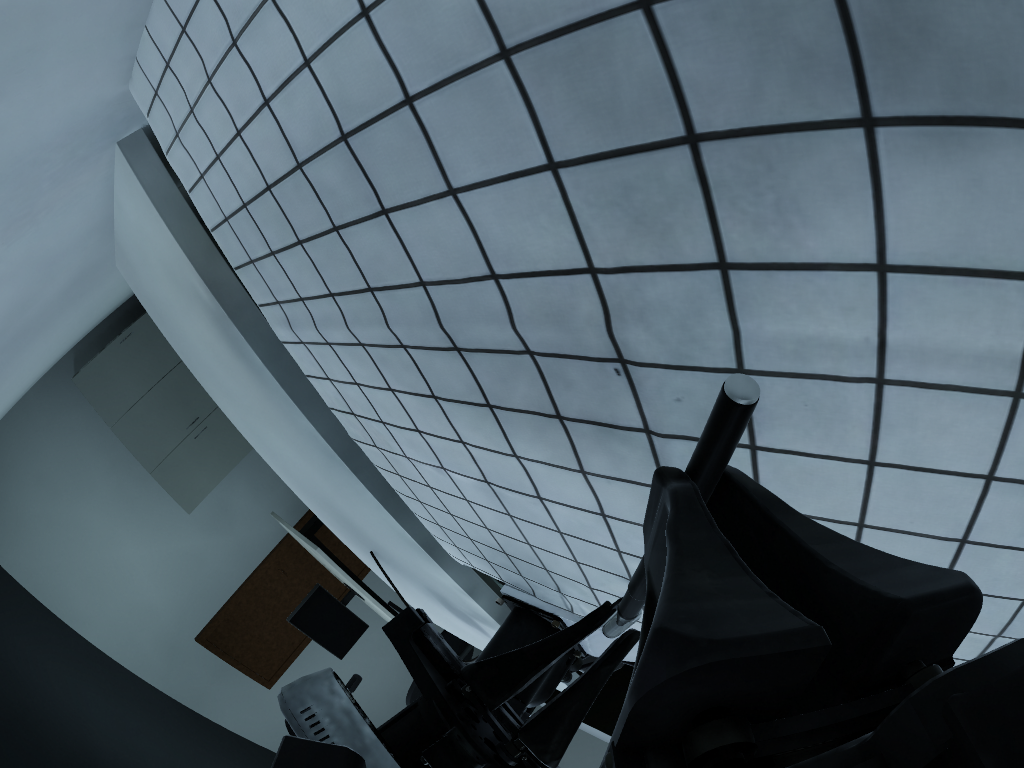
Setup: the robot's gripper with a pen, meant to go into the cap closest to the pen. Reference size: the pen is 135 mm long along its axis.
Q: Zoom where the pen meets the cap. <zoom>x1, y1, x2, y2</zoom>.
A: <zoom>560, 570, 660, 670</zoom>
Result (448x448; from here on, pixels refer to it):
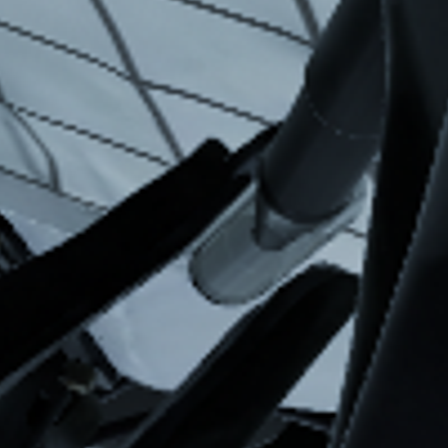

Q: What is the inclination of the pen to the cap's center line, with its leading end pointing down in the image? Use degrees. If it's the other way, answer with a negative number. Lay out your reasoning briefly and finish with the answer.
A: Leading end at [271, 235]
30 mm back along its center line: [343, 115]
If it were straight, that would be at [351, 160]
The difference has a component of 46.5 px up in the image
At about 12.03 px/mm, that's 46.5 / 12.03 = 3.9 mm
Its rear end leans asin(3.9 / 30) = 7° that way, so its leading end points down in the image
So: 7

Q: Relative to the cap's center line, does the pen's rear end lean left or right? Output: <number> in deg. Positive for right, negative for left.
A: 0

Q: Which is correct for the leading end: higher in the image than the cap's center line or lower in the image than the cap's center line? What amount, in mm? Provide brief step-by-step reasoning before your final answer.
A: Leading end at [271, 235], cap at [317, 186]
Gap along the axis ≈ 4.3 mm
Pushed straight in, it lands at [261, 244]
Its miss has a component of 54.1 px down in the image
Scale that way ≈ 10.24 px/mm
Offset = 54.1 / 10.24 = 5.3 mm
So: 5.3 mm lower

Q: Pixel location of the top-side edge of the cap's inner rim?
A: [313, 140]

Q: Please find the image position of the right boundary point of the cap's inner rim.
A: [364, 183]

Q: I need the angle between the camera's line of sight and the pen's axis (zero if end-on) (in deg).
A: 22

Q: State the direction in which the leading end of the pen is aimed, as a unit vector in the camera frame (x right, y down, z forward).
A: [-0.01, 0.71, 0.70]

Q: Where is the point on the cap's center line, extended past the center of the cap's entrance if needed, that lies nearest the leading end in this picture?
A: [328, 176]
